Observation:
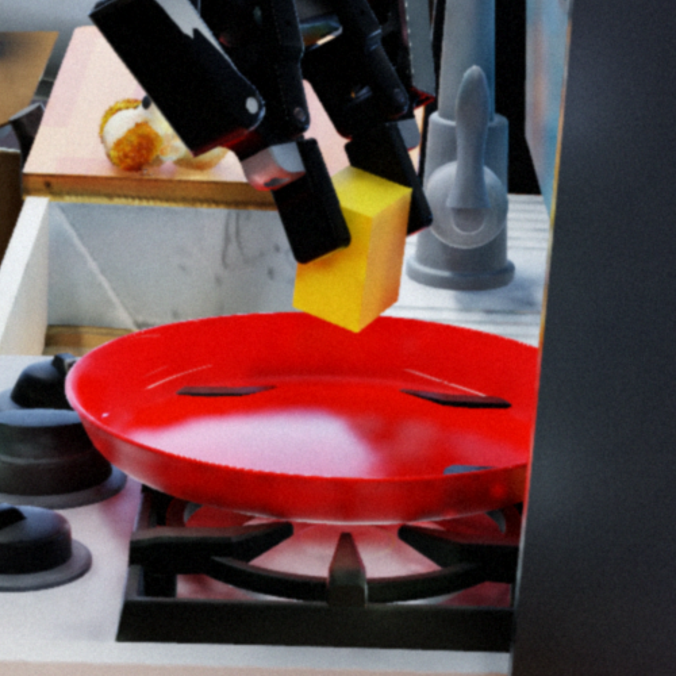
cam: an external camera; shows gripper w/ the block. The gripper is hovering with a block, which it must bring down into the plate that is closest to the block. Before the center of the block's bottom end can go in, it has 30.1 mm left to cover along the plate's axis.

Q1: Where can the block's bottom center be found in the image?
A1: (345, 304)
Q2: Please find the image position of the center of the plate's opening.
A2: (339, 388)
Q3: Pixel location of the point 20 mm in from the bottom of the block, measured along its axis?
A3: (352, 247)
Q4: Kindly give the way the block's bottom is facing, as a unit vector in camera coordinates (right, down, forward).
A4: [-0.14, 0.93, 0.35]
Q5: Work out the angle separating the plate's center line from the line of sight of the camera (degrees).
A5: 72°
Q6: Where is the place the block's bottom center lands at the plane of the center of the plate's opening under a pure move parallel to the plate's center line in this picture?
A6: (341, 390)
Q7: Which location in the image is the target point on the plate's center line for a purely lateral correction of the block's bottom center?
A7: (343, 302)
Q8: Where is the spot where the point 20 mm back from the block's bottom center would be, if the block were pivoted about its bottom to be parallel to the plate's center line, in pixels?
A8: (348, 246)
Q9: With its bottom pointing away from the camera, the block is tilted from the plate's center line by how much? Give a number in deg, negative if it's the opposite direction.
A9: 3
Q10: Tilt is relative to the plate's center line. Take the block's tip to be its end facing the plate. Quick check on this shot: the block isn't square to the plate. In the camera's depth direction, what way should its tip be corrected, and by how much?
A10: Toward the camera, 3°
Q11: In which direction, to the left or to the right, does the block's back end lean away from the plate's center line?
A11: Right
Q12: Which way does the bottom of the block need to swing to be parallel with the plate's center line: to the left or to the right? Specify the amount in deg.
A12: Right, 4°
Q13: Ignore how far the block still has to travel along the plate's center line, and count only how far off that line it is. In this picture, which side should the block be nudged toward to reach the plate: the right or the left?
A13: It should be nudged toward the left.
